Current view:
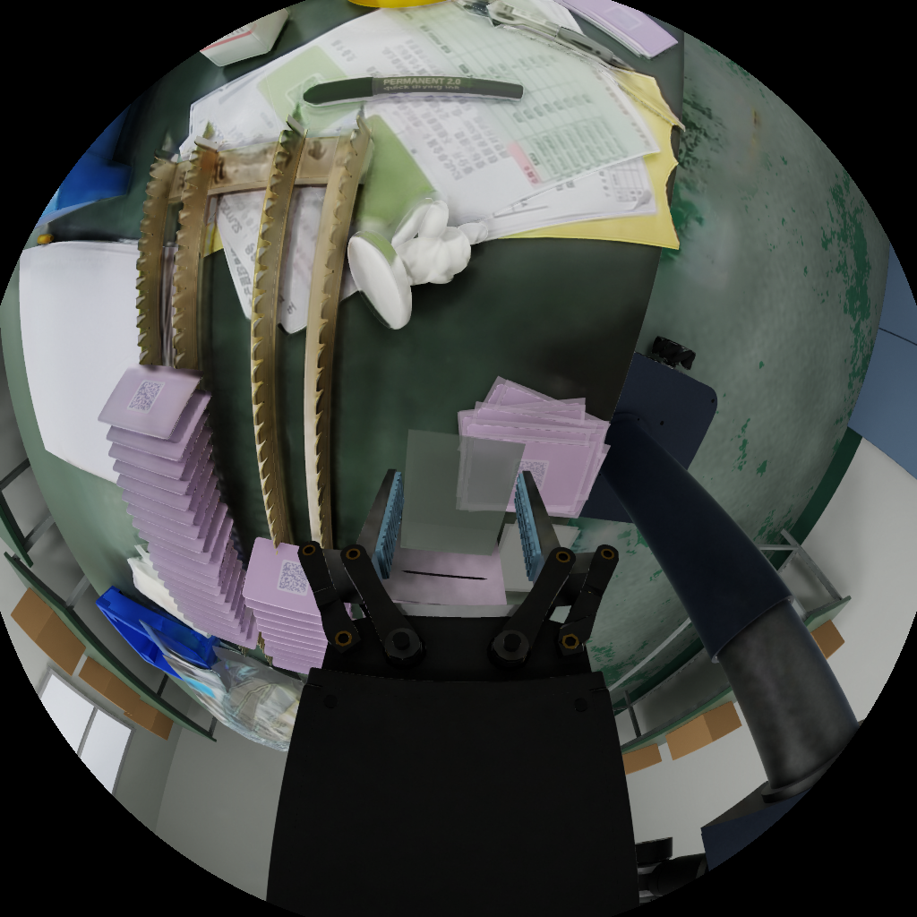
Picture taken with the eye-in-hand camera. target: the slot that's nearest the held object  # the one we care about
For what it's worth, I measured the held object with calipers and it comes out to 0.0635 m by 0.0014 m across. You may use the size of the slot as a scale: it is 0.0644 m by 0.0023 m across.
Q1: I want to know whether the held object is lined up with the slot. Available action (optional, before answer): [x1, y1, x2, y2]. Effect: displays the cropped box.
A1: [340, 410, 550, 620]
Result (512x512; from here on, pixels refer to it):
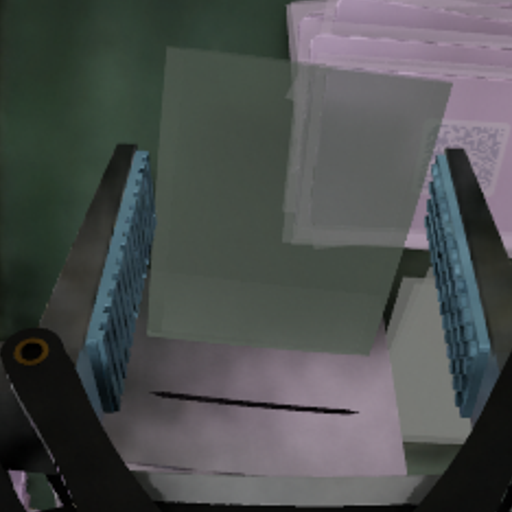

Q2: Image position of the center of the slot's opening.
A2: [255, 404]

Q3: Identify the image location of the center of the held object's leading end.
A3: [259, 347]

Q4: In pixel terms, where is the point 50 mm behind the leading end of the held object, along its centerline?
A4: [285, 211]

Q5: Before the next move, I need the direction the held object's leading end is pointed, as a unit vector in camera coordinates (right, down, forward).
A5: [-0.15, 0.84, 0.52]

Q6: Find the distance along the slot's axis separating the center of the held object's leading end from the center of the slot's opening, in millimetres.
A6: 25.0 mm

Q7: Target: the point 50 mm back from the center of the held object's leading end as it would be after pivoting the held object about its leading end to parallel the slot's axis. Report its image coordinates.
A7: [286, 206]

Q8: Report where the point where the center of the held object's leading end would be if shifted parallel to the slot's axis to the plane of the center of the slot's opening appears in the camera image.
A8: [248, 403]

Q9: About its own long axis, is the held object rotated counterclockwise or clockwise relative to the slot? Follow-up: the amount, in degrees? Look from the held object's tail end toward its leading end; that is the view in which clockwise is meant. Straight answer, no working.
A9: Counterclockwise, 0.5°

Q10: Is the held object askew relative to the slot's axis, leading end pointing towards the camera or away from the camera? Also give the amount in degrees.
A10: Away, 2.5°

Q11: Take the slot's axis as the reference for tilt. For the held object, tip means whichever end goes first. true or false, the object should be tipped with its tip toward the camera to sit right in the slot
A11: true

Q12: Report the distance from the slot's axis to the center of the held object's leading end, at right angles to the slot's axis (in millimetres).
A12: 2.3 mm
